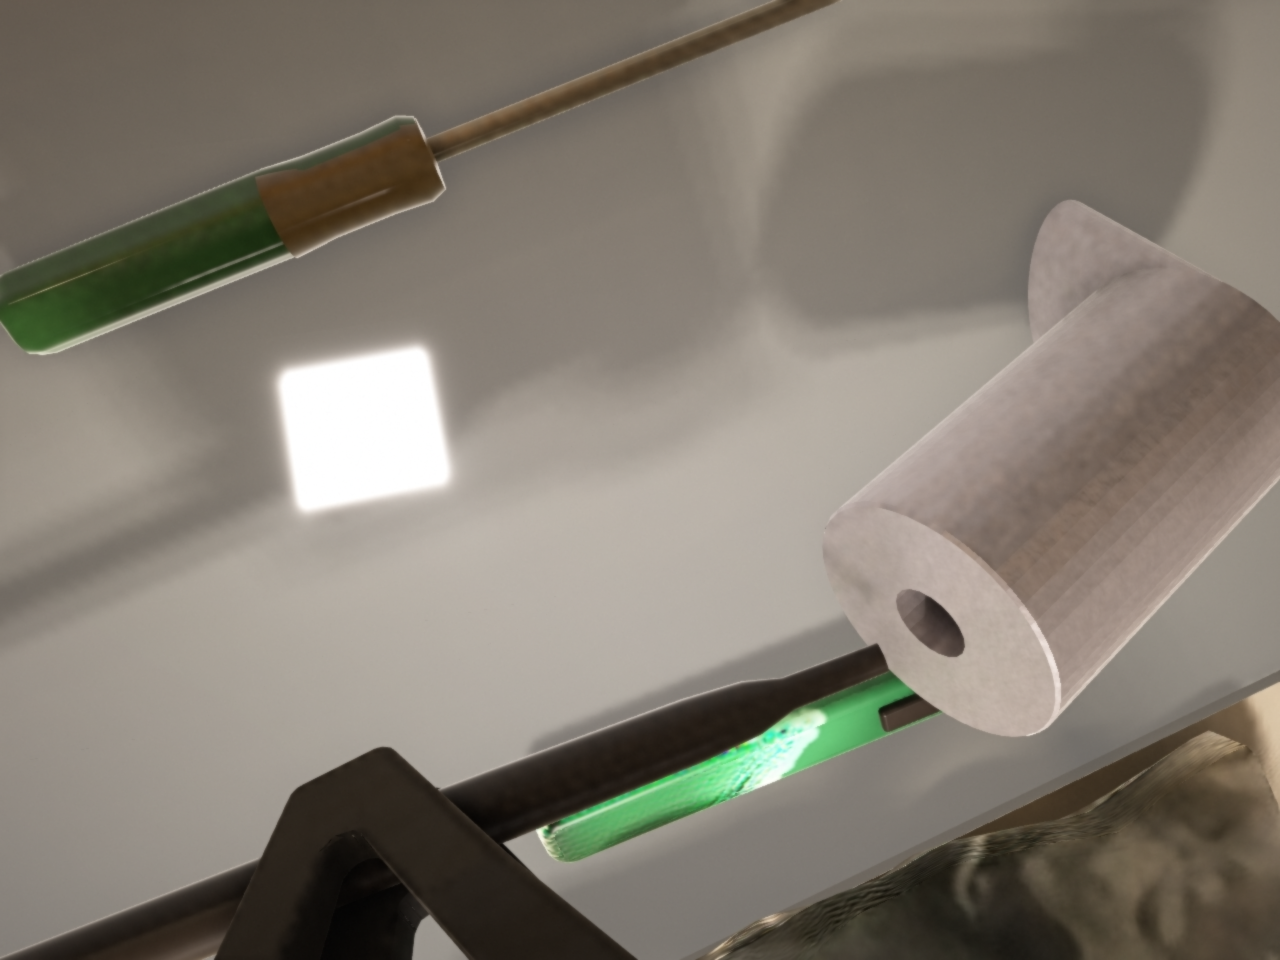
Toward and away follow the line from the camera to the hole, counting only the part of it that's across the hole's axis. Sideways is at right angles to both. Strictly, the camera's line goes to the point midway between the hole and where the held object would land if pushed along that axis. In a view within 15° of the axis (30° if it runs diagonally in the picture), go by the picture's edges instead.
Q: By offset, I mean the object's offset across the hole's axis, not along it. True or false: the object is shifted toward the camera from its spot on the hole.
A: False
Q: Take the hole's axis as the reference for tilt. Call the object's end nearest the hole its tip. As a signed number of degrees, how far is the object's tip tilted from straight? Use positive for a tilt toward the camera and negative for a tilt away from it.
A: +17°
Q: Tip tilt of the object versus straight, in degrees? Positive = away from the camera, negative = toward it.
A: -17°
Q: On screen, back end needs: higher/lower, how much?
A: Lower, 22°
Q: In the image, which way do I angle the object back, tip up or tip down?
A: Tip up
